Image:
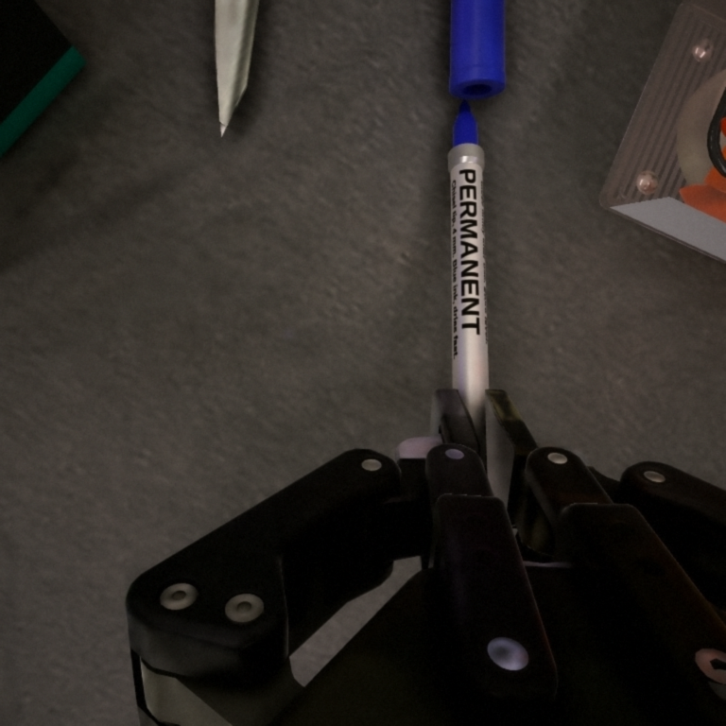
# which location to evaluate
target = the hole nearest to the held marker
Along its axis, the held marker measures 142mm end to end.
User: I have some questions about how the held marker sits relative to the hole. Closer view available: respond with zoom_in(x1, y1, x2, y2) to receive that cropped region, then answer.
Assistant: zoom_in(400, 50, 540, 190)
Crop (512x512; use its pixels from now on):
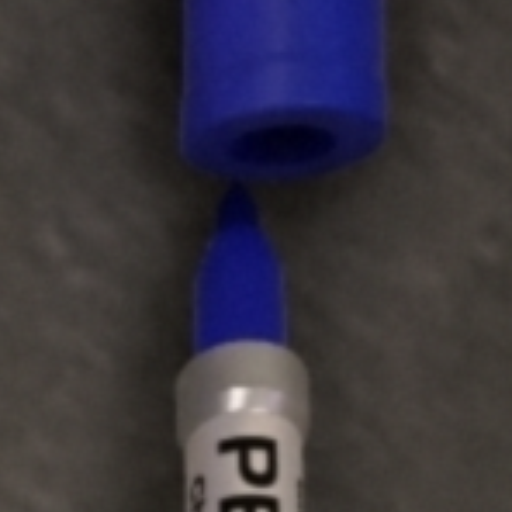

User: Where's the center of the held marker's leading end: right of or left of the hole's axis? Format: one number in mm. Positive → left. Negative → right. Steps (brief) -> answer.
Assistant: Leading end at (236, 187), hole at (282, 145)
Gap along the axis ≈ 2.1 mm
Pushed straight in, it lands at (237, 164)
Its miss has a component of 45.5 px left
Scale that way ≈ 10.71 px/mm
Offset = 45.5 / 10.71 = 4.2 mm
Answer: 4.2

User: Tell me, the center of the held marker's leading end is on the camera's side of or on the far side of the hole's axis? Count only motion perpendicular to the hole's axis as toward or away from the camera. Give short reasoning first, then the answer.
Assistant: Leading end at (236, 187), hole at (282, 145)
Gap along the axis ≈ 2.1 mm
Pushed straight in, it lands at (237, 164)
Its miss has a component of 15.5 px away from the camera
Scale that way ≈ 3.85 px/mm
Offset = 15.5 / 3.85 = 4.0 mm
Answer: far side

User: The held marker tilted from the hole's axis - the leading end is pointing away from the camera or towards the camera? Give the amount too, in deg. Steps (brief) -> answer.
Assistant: If it were straight, the held marker would be seen about 71° from end-on
It's seen about 47° from end-on
Its tail end leans 71 - 47 = 24° towards the camera, so its leading end points away from the camera
Answer: away, 24°

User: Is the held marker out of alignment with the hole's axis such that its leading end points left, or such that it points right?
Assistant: left
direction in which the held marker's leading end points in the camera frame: [0.04, -0.95, 0.32]
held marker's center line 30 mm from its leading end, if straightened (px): (233, 506)
